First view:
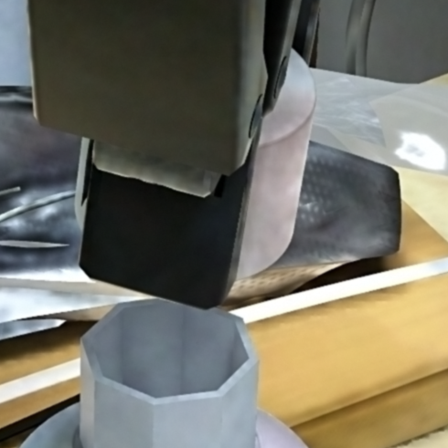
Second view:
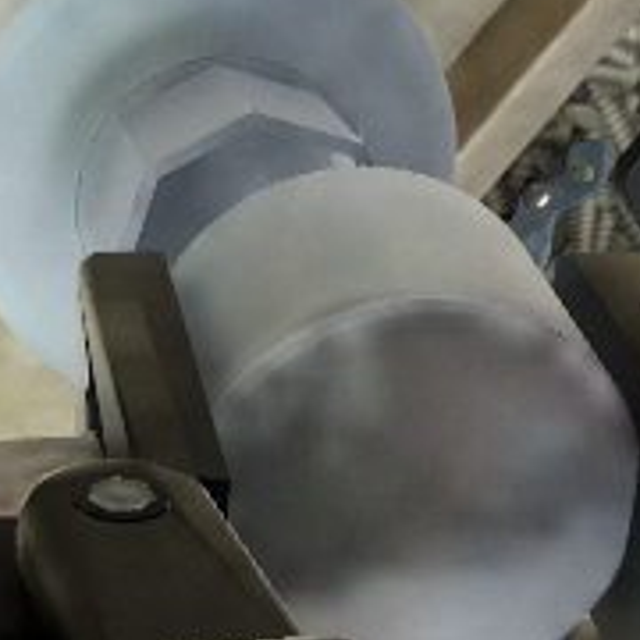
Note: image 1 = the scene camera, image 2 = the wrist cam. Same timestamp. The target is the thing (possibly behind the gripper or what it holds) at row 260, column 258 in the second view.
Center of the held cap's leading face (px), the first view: x=184, y=215
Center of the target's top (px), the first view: x=169, y=348
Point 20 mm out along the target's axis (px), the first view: x=172, y=241
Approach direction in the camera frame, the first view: [-0.03, 0.82, 0.57]
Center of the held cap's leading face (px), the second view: x=343, y=357
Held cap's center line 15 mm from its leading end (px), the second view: x=380, y=444
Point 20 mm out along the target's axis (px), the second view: x=303, y=333
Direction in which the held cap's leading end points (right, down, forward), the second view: [-0.01, -0.45, 0.89]
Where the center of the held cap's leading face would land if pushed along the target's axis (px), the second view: x=288, y=270
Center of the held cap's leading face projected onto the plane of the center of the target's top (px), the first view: x=180, y=339
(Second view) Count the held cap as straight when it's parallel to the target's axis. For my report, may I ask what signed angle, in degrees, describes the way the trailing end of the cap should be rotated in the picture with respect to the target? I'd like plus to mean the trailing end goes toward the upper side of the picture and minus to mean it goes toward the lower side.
+6°
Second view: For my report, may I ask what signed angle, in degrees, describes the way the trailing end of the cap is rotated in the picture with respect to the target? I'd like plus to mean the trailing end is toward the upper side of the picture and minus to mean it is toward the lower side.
-6°
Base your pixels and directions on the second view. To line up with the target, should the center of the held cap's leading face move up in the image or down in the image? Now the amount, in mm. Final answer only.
Up, 1 mm
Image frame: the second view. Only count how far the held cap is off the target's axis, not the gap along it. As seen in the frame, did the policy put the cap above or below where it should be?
Below
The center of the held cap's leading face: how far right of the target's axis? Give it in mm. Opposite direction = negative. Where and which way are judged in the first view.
2
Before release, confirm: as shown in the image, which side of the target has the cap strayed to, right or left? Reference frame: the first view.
Right
